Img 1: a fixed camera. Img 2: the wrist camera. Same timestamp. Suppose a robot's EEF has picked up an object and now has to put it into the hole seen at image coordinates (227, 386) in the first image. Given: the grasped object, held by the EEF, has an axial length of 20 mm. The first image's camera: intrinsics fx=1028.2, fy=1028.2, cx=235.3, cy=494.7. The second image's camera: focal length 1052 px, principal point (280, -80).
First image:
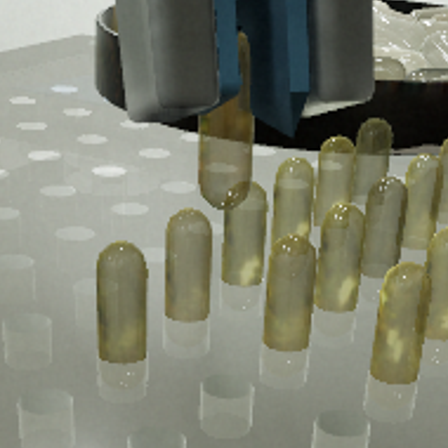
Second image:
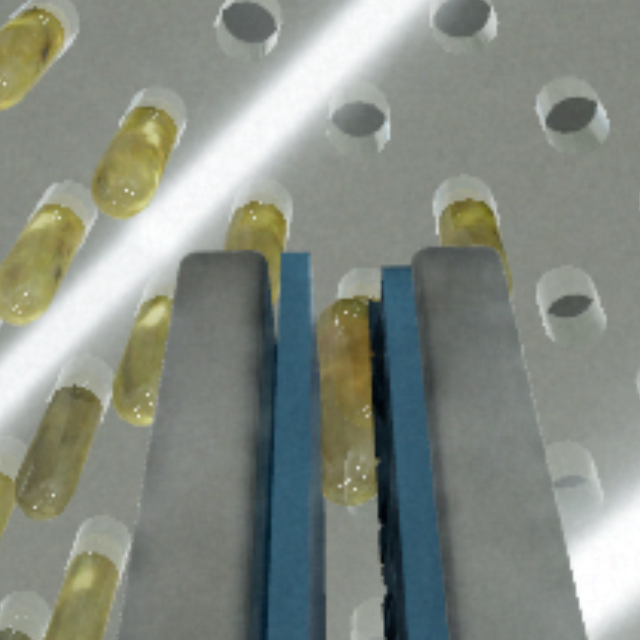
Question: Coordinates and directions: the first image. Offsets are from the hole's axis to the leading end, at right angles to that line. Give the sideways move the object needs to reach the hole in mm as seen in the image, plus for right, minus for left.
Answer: +1.5 mm

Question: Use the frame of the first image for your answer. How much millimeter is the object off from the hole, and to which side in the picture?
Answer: 1.5 mm to the left

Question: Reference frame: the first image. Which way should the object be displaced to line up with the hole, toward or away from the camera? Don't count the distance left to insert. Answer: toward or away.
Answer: toward

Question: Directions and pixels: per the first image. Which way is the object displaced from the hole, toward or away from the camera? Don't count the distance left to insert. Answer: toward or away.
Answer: away
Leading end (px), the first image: (224, 209)
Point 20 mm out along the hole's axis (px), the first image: (236, 224)
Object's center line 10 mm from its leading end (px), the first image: (226, 120)
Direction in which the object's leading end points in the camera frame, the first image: [-0.03, 0.86, 0.51]
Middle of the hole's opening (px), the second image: (358, 130)
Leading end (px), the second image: (349, 312)
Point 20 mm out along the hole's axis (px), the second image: (356, 229)
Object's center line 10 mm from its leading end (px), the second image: (348, 394)
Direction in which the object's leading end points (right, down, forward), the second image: [0.07, -0.27, 0.96]
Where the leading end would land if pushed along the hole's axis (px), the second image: (352, 207)
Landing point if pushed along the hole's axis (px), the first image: (217, 354)

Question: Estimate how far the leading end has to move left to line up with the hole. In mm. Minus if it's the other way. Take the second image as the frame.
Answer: -0.4
